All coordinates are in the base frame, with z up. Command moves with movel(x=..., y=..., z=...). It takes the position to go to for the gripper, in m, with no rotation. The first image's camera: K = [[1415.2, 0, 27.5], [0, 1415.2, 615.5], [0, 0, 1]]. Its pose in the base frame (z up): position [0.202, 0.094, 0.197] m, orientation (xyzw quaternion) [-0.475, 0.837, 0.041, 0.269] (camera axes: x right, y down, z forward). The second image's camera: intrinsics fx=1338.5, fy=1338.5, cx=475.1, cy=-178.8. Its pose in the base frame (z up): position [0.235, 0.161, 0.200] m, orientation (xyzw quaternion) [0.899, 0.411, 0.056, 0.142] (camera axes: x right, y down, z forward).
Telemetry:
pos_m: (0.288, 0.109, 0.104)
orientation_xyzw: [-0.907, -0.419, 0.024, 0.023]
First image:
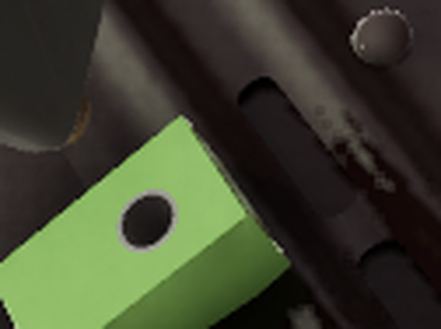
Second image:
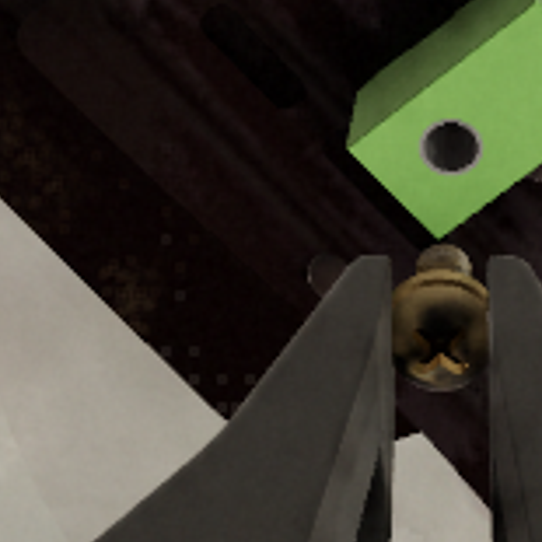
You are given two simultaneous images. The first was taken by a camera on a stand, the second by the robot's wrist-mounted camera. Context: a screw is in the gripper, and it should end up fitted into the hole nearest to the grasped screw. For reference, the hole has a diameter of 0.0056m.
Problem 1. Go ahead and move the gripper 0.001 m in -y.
movel(x=0.288, y=0.108, z=0.104)
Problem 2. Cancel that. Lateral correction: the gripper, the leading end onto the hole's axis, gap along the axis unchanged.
movel(x=0.287, y=0.110, z=0.104)
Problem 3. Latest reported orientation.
[-0.907, -0.419, 0.024, 0.023]
